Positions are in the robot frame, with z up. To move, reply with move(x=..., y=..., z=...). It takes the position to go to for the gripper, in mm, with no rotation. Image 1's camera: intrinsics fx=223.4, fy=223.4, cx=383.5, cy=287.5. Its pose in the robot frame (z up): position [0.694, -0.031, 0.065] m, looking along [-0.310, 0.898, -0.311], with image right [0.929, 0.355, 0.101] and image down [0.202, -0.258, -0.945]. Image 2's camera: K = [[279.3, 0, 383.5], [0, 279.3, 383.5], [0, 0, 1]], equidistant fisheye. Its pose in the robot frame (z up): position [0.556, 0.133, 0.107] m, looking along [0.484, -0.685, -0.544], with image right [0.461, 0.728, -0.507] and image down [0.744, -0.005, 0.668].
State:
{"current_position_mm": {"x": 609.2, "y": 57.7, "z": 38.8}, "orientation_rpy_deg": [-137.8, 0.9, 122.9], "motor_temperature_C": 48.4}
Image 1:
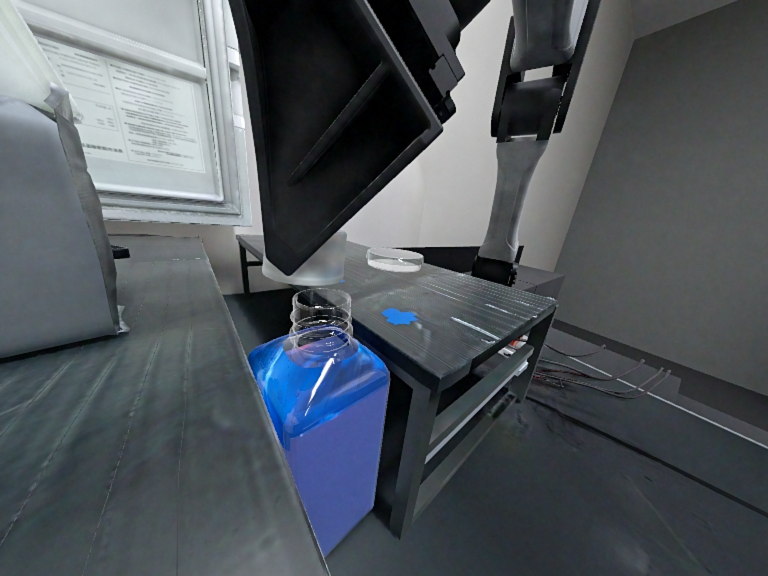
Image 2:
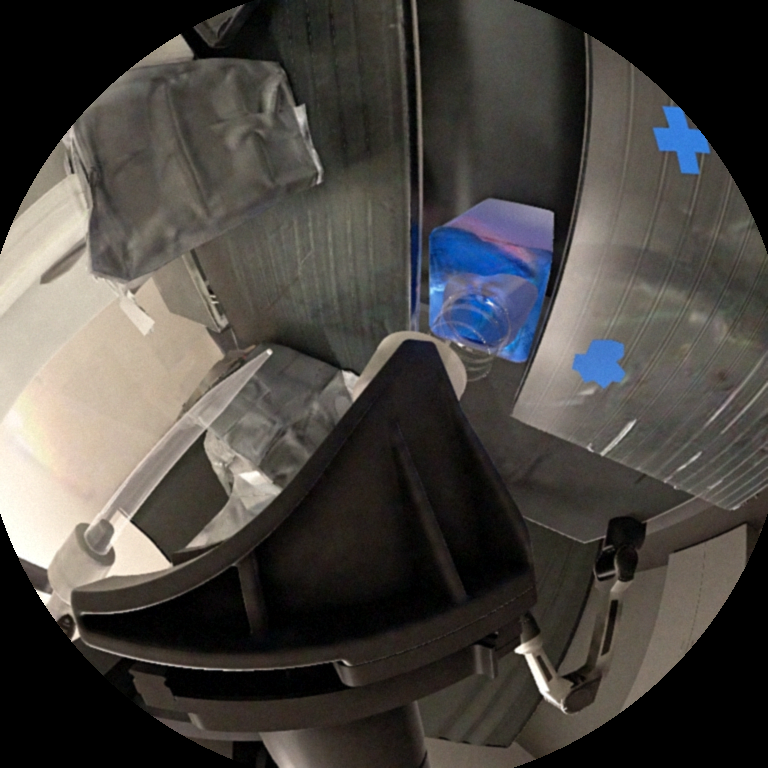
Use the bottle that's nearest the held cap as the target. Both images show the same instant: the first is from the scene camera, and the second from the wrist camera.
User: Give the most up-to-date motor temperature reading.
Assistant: 48.4 C
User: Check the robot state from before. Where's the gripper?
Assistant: {"x": 609.2, "y": 57.7, "z": 38.8}
